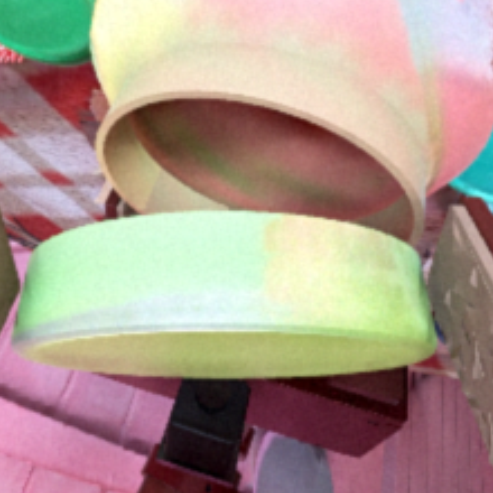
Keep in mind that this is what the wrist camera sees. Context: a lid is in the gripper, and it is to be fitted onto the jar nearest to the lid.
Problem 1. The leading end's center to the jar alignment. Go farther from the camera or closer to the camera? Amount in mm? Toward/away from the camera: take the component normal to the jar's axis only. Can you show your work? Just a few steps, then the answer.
Leading end at [225, 278], jar at [249, 201]
Gap along the axis ≈ 16.9 mm
Pushed straight on, it lands at [244, 211]
Its miss has a component of 10.9 px farther from the camera
Scale that way ≈ 1.89 px/mm
Offset = 10.9 / 1.89 = 5.8 mm
Final answer: closer, 5.8 mm
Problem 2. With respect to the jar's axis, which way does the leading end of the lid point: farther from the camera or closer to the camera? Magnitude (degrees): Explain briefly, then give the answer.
If it were straight, the lid would be seen about 71° from end-on
It's seen about 77° from end-on
Its tail end leans 77 - 71 = 6° farther from the camera, so its leading end points closer to the camera
Final answer: closer, 6°
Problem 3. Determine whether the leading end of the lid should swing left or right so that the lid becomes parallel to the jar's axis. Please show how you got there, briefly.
Leading end at [225, 278]
10 mm back along its center line: [225, 327]
If it were straight, that would be at [213, 324]
The difference has a component of 12.7 px right
At about 4.72 px/mm, that's 12.7 / 4.72 = 2.7 mm
Its tail end leans asin(2.7 / 10) = 16° that way, so its leading end points left
Final answer: right
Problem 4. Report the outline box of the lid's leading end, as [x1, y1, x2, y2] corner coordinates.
[29, 211, 421, 314]
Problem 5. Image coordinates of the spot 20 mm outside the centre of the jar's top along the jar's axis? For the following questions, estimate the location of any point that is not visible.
[226, 284]
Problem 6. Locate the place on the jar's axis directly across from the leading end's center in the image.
[230, 270]
